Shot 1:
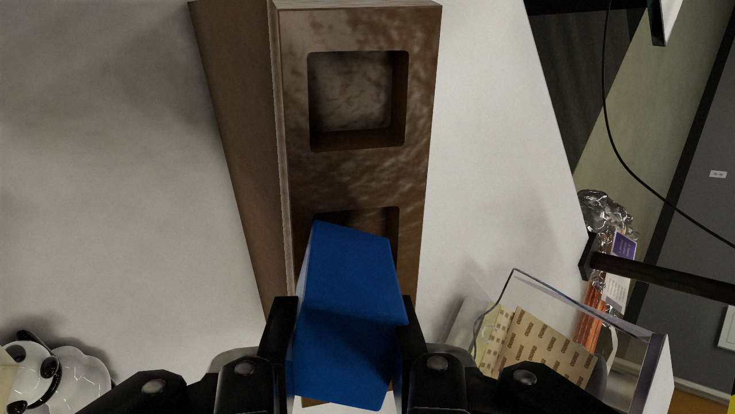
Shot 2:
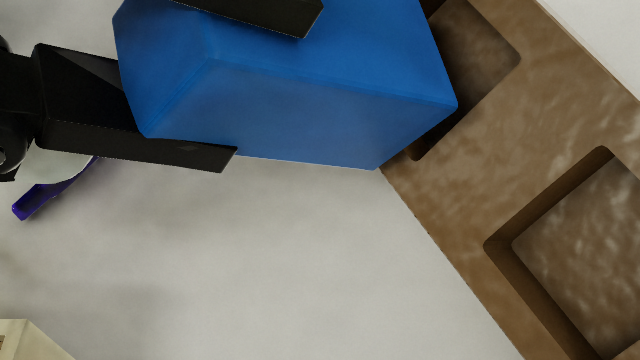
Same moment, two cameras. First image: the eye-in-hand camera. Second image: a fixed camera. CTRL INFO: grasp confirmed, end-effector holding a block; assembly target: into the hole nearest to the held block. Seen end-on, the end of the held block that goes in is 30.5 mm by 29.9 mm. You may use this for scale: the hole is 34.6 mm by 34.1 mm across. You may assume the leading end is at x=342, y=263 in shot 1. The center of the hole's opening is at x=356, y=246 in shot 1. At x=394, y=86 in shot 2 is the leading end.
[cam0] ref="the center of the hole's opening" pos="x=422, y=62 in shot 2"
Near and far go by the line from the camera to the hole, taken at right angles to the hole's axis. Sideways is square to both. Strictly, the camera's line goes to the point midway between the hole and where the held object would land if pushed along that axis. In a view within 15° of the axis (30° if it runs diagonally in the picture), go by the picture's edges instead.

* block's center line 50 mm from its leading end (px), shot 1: x=342, y=337
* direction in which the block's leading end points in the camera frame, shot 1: [-0.04, -0.33, 0.94]
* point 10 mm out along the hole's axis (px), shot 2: x=402, y=53
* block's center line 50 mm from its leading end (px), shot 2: x=203, y=45
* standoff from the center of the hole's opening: 6.8 mm
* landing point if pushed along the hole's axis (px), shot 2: x=407, y=90
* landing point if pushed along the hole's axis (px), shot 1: x=339, y=253

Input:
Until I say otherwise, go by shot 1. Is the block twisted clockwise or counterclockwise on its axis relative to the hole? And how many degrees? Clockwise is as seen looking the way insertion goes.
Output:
clockwise, 16°

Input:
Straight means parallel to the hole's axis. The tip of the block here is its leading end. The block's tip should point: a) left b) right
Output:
a

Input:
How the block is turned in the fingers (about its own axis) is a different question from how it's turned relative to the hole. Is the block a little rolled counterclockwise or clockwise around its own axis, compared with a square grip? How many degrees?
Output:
clockwise, 15°

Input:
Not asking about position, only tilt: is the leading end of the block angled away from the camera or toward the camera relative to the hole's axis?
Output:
away

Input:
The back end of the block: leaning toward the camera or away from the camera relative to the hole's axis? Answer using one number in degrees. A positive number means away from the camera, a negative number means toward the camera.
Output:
-15
